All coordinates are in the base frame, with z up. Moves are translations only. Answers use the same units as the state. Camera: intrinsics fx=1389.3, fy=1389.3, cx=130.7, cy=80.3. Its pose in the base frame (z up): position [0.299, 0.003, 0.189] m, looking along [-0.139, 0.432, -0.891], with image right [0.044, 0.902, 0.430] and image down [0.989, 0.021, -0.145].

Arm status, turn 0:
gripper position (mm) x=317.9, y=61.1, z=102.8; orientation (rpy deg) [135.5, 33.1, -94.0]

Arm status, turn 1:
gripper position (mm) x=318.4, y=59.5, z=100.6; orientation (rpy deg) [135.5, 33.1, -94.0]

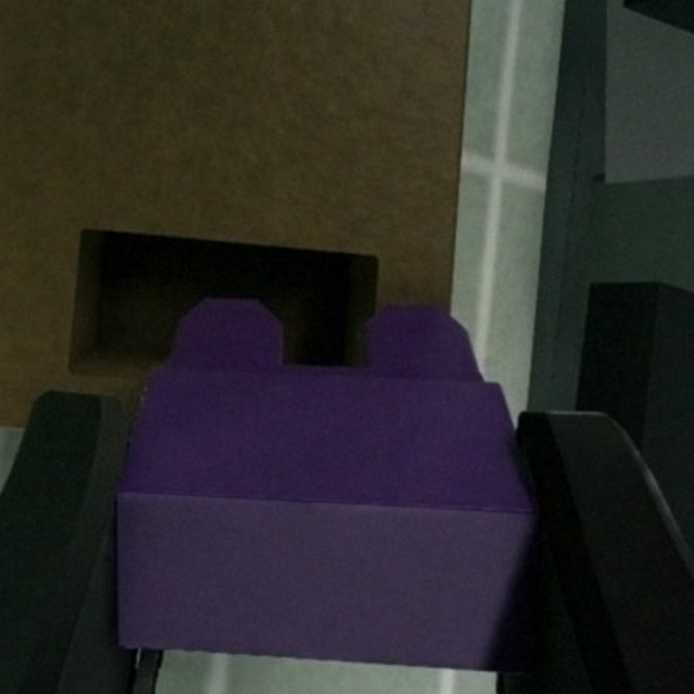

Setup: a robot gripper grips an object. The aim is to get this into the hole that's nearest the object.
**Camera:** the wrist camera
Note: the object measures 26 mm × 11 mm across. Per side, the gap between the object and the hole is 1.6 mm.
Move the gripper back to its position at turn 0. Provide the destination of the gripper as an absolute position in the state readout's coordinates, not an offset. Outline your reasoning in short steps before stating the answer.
Now at x=318.4, y=59.5, z=100.6
Move by x=-0.5, y=1.6, z=2.2
x: 318.4 - 0.5 = 317.9
y: 59.5 + 1.6 = 61.1
z: 100.6 + 2.2 = 102.8
Answer: x=317.9, y=61.1, z=102.8
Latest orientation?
[135.5, 33.1, -94.0]
